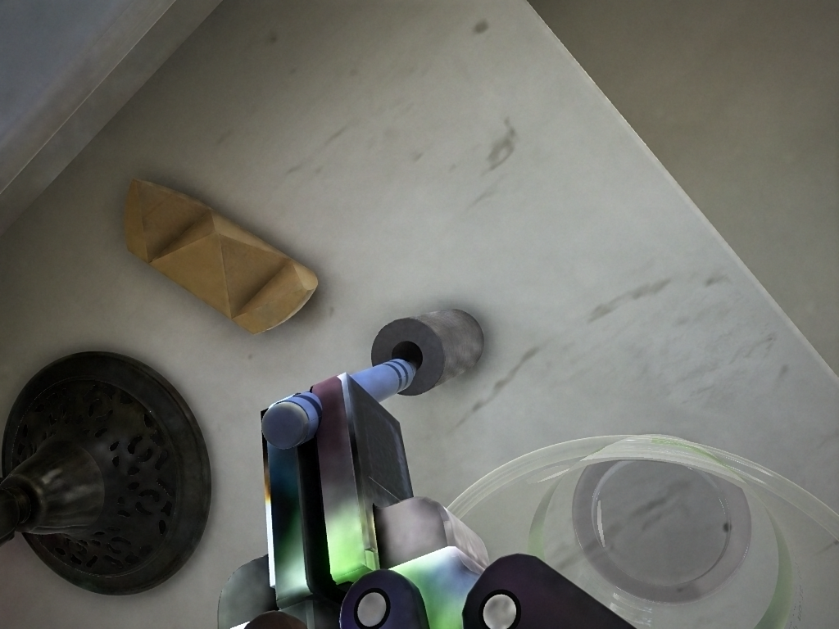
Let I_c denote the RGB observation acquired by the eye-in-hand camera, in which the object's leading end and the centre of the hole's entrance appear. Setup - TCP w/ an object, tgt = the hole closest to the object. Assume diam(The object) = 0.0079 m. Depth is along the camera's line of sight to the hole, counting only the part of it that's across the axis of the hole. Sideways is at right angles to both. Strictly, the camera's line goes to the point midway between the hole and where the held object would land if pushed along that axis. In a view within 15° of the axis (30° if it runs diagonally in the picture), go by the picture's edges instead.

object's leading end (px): (410, 369)
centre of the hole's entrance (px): (407, 357)
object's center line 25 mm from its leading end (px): (383, 381)
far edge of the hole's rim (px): (392, 362)
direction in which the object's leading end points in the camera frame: [0.24, -0.04, 0.97]
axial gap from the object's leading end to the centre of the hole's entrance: 7.1 mm
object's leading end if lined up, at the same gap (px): (398, 360)
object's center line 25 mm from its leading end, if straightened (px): (376, 383)
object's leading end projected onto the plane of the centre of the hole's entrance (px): (418, 365)
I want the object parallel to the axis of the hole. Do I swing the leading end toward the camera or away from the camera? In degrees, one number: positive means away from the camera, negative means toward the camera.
-4
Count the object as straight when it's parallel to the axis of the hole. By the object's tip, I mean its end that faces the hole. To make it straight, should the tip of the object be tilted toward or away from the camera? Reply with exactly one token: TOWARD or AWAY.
TOWARD
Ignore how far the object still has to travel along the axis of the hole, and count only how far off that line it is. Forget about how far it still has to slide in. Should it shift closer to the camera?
No
